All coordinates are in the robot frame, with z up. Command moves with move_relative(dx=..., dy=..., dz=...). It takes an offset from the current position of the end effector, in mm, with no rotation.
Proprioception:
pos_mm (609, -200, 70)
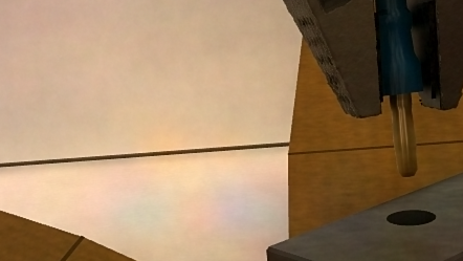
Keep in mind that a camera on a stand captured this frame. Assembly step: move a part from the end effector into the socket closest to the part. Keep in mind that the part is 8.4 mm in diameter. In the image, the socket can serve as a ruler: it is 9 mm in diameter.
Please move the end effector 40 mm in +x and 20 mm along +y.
move_relative(dx=40, dy=20, dz=0)
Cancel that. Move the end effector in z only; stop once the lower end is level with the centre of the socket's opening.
move_relative(dx=0, dy=0, dz=-7)
